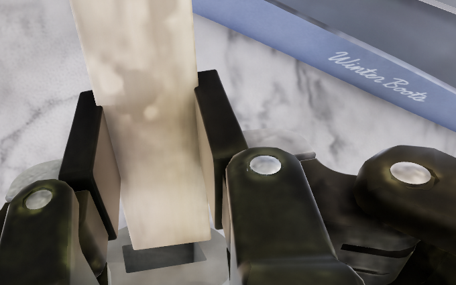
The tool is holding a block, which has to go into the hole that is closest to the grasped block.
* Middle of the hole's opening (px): (162,252)
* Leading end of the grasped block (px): (170,231)
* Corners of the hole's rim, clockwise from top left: (121,245), (193,234), (207,260), (126,273)
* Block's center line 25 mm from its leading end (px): (159,166)
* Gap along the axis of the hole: 7.0 mm
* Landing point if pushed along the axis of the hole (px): (171,249)
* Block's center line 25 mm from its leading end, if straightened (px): (167,161)

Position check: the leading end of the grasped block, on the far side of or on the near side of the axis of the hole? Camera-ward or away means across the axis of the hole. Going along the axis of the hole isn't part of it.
Far side

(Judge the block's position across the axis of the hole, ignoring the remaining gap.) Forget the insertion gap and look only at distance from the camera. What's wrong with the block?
Too far from the camera.

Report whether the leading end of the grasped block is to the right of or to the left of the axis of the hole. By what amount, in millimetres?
Right, 3.2 mm

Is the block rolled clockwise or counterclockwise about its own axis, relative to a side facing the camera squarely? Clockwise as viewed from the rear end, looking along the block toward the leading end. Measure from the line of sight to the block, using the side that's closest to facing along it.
Clockwise

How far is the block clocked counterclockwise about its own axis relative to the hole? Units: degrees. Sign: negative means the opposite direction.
-10

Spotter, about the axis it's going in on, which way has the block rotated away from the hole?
Clockwise

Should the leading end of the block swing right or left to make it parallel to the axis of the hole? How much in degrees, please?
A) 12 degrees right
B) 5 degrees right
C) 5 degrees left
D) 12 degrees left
C

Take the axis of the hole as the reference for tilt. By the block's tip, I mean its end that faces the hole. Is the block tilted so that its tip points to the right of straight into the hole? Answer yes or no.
yes

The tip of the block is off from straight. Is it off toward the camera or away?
away

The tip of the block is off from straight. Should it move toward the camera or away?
toward
